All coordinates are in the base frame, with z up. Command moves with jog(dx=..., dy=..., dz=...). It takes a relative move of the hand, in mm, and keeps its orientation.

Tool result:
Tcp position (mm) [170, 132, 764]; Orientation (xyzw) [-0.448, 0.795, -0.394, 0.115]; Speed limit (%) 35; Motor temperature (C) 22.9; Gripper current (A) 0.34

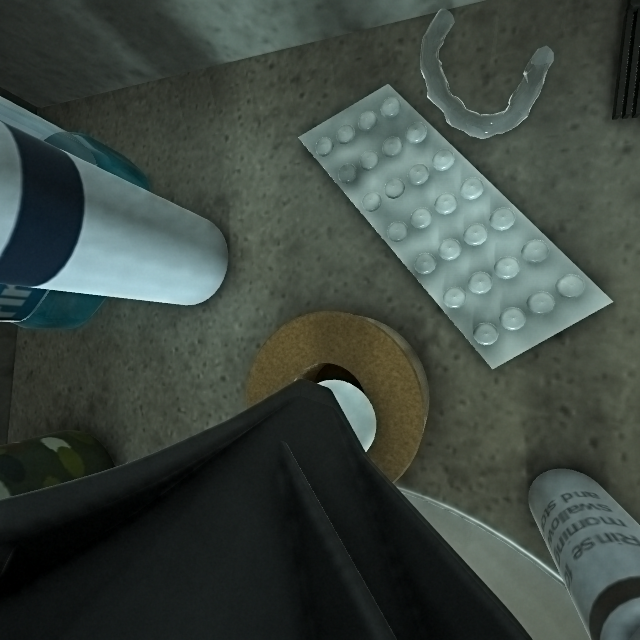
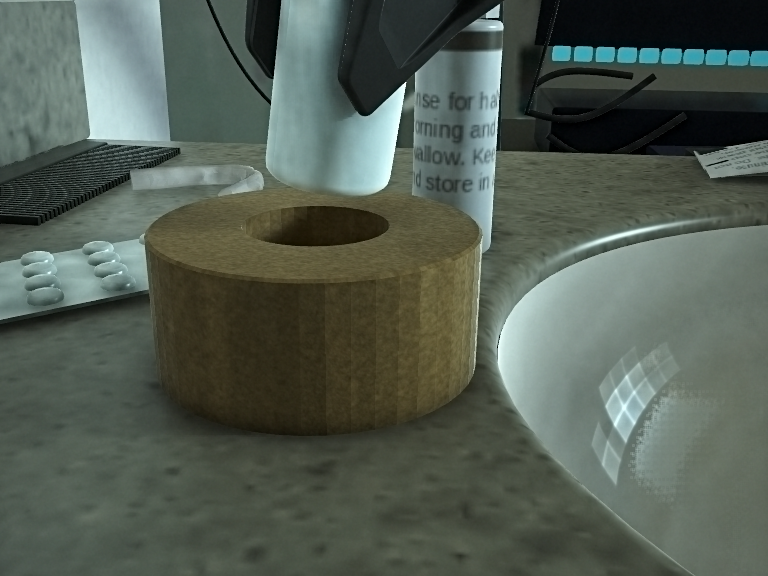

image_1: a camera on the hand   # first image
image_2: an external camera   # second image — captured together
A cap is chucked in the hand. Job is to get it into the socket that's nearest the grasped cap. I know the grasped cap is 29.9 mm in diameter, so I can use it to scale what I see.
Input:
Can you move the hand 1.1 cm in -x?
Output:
jog(dx=-11, dy=0, dz=0)
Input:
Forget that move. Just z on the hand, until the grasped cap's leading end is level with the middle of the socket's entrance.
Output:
jog(dx=0, dy=0, dz=-9)
